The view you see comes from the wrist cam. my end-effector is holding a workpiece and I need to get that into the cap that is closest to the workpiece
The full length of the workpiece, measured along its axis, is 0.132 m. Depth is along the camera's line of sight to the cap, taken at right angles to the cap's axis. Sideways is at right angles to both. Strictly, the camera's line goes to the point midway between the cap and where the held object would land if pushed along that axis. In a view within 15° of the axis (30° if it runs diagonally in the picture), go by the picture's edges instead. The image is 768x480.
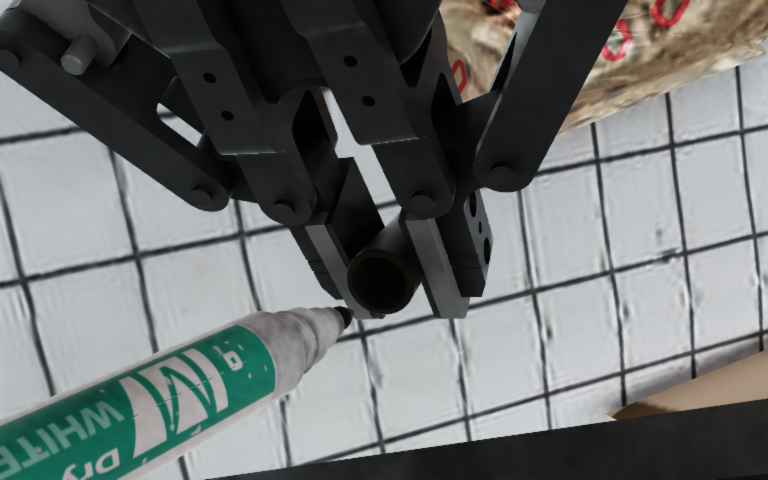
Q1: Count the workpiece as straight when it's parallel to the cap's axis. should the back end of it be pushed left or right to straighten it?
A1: right

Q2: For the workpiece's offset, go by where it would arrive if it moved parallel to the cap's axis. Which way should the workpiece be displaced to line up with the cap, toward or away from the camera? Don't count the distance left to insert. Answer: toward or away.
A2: away

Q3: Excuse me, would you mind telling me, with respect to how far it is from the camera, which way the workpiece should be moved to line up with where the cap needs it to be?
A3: Farther from the camera

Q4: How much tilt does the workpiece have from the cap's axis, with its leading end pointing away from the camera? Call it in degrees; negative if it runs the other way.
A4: 0.9

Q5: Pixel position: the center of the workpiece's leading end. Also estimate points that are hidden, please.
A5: x=351, y=312

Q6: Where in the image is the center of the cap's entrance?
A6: x=379, y=283

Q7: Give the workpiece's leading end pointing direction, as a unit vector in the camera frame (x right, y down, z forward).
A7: [0.49, -0.19, 0.85]

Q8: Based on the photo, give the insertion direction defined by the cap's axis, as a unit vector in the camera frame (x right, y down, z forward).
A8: [0.31, -0.37, 0.87]

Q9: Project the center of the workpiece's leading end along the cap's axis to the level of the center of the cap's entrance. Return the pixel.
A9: x=381, y=274
